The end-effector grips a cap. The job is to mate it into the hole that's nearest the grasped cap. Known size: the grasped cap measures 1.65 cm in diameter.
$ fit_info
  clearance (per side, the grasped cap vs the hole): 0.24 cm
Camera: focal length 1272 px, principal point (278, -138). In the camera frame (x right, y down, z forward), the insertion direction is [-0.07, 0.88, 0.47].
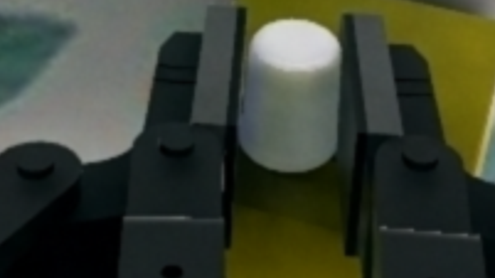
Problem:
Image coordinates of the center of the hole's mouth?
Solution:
(301, 137)
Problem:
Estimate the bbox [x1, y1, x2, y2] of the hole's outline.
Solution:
[238, 97, 363, 181]
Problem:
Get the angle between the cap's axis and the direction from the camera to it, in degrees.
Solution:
48
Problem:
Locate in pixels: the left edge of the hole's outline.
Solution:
(238, 130)
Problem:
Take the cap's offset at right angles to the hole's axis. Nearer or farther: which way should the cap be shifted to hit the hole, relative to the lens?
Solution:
Farther
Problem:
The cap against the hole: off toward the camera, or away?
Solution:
toward the camera
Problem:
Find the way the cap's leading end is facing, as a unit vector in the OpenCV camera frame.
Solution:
[-0.05, 0.87, 0.50]
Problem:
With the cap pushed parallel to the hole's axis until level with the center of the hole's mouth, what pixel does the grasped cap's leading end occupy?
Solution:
(287, 151)
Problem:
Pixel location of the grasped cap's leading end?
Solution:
(288, 137)
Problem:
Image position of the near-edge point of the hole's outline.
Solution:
(297, 180)
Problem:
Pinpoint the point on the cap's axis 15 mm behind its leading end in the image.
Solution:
(294, 66)
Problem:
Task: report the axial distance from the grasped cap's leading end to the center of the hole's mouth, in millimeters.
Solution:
3
